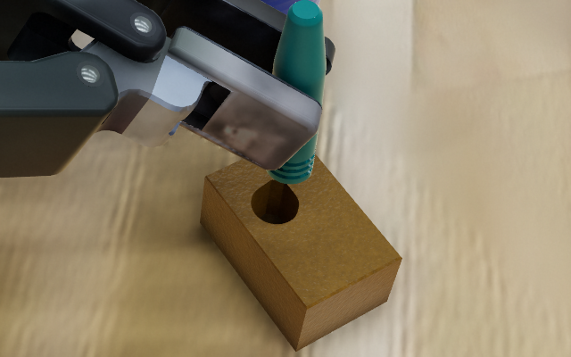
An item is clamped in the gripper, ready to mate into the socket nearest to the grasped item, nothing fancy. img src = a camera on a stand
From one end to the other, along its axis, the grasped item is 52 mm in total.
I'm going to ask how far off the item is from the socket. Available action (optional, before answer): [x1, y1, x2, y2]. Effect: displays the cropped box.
[130, 47, 440, 357]
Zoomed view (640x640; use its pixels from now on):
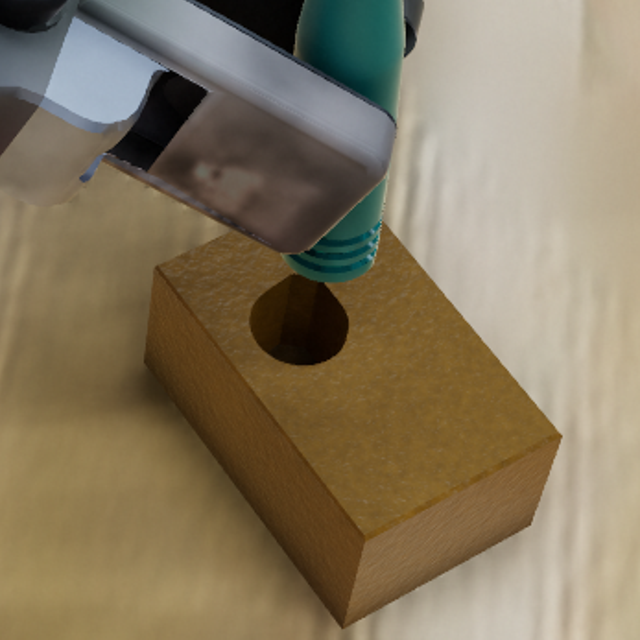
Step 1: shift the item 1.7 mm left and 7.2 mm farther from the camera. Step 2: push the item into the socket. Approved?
Not yet. Tilt the item's back end 3 degrees right, pivoting on its bottom. Then make that move, and guide it straight in.
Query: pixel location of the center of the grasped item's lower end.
(329, 240)
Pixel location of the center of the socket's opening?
(300, 318)
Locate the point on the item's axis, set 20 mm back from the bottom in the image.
(341, 128)
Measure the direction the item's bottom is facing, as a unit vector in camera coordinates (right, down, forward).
[-0.06, 0.61, 0.79]
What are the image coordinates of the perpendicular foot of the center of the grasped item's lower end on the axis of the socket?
(324, 191)
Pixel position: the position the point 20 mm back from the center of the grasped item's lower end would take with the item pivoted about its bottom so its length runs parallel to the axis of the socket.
(351, 129)
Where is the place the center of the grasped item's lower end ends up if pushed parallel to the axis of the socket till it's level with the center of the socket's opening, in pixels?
(304, 366)
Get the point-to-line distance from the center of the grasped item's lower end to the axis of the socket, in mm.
7.4
